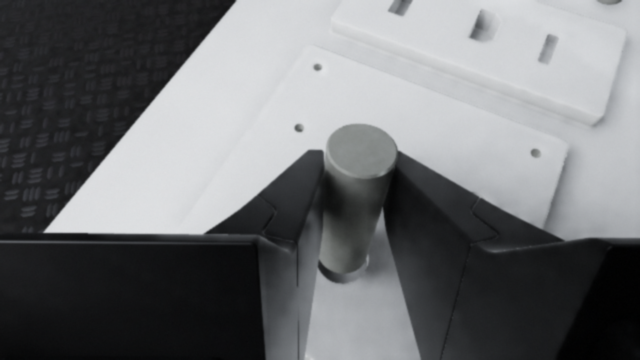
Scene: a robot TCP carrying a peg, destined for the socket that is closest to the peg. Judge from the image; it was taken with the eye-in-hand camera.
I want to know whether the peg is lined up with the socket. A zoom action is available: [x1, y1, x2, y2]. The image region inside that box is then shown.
[250, 130, 430, 310]
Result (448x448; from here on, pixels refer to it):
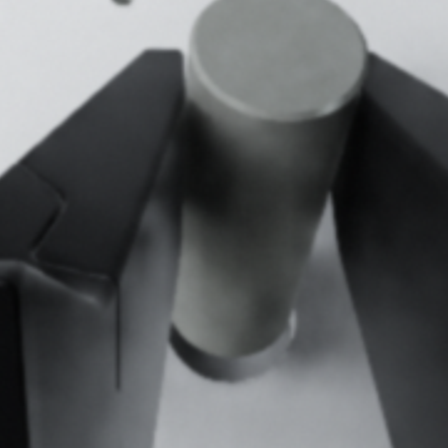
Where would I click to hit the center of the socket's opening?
(229, 316)
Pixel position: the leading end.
(229, 300)
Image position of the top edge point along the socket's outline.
(228, 253)
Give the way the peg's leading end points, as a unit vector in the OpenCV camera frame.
[-0.05, 0.60, 0.80]
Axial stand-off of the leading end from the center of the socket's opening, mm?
Hard to tell from nearly end-on: roughly 0 to 14 mm. A look from the side would settle it.
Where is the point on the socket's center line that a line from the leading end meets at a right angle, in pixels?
(230, 304)
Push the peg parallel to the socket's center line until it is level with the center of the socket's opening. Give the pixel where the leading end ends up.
(228, 312)
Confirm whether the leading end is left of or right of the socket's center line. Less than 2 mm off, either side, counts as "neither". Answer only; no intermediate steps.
neither
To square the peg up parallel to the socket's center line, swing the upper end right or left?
left
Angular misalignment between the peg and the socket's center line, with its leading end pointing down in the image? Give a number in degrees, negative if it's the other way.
11
